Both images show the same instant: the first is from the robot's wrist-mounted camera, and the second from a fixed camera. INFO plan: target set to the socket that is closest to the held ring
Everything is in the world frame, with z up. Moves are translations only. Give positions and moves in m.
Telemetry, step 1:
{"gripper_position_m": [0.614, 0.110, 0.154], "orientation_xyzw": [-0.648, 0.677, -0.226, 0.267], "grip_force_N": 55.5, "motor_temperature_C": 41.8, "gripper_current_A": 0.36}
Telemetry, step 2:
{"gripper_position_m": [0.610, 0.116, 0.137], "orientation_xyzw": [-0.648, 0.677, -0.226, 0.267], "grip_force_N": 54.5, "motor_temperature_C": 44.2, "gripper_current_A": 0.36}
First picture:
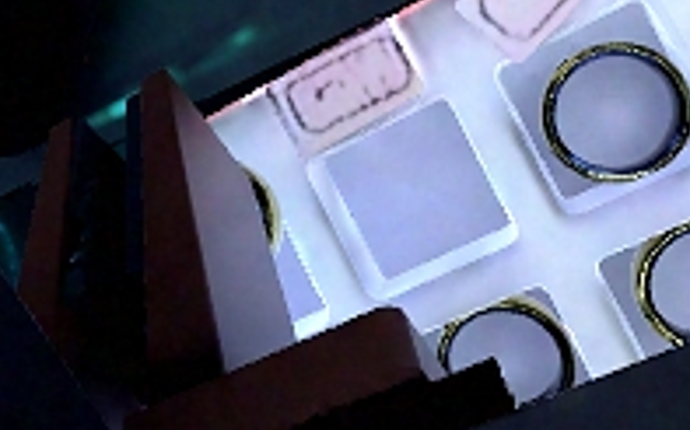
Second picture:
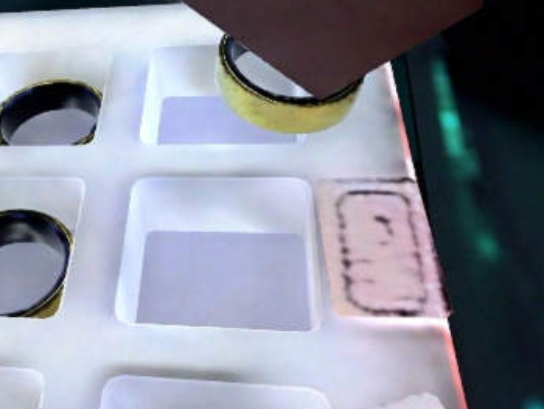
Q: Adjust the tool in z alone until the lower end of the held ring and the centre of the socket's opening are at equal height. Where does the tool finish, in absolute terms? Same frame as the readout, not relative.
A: [0.610, 0.116, 0.132]
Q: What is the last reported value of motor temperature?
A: 44.2 C
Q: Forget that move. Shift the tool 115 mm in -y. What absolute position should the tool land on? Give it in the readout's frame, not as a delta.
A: [0.610, 0.001, 0.137]
